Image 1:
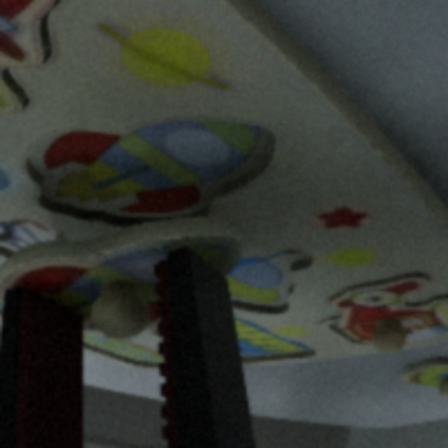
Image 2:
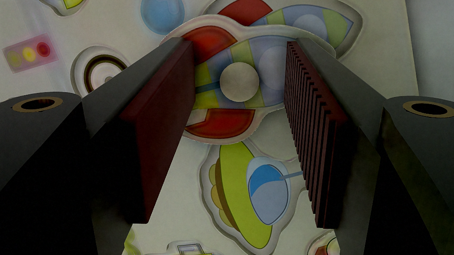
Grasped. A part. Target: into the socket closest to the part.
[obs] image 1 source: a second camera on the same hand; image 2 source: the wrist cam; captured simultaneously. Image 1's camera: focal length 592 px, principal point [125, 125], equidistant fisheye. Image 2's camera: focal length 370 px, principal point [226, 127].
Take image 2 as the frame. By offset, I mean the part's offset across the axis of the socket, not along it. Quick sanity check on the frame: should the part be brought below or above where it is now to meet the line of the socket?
Above

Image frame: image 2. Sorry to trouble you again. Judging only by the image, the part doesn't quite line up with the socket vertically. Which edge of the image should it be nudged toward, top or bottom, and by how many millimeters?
Top, 9 mm

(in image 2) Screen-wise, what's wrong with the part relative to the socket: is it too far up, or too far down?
It's too far down on the screen.

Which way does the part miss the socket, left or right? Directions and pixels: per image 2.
left

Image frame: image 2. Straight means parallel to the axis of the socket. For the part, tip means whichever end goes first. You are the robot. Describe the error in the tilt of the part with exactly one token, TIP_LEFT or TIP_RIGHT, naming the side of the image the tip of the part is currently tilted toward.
TIP_LEFT

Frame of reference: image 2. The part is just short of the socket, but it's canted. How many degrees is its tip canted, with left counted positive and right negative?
+11°
